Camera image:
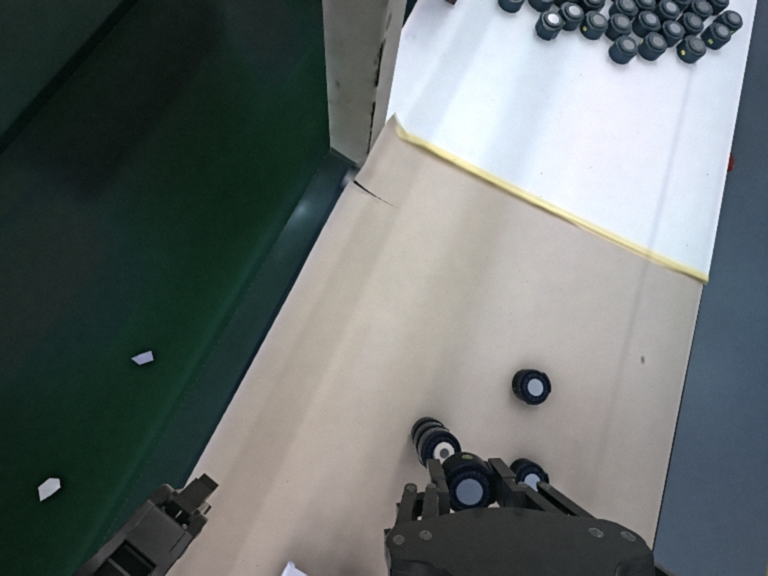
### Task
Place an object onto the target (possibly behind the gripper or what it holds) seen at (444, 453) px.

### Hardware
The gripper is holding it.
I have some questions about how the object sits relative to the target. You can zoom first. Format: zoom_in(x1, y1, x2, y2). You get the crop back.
zoom_in(400, 410, 500, 510)
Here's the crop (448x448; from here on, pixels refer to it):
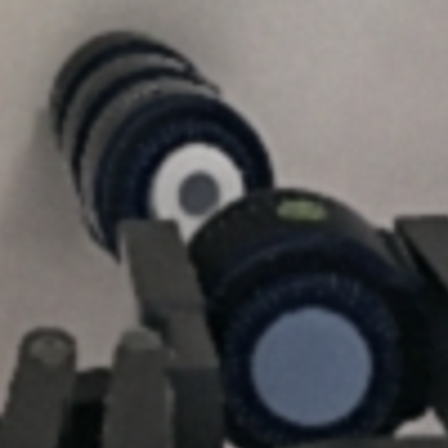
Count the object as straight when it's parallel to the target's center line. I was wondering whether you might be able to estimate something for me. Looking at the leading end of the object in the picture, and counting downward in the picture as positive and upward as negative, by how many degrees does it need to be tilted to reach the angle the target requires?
+13°
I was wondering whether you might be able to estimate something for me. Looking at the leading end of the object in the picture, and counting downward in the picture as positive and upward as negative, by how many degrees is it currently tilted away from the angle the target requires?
-13°
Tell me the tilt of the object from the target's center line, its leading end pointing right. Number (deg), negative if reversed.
7
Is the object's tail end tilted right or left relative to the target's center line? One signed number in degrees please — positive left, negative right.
7
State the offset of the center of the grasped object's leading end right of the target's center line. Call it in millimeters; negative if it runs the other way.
0.1
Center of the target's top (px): (199, 196)
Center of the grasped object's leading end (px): (292, 299)
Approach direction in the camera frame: [-0.12, 0.19, 0.97]
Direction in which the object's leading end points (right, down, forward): [0.01, -0.03, 1.00]
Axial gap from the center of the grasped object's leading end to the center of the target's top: 36.8 mm
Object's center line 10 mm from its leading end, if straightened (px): (324, 334)
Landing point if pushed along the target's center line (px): (200, 197)
